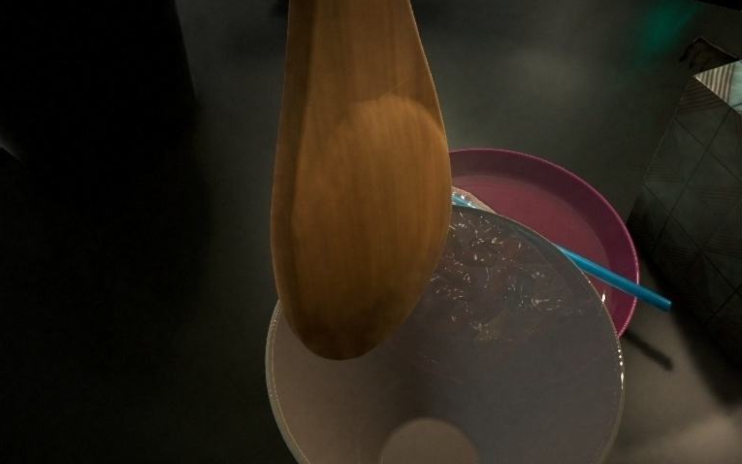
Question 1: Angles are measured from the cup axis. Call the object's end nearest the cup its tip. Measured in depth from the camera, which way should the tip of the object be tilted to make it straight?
Away from the camera

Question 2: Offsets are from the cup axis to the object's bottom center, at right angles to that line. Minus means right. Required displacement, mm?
-17.3 mm
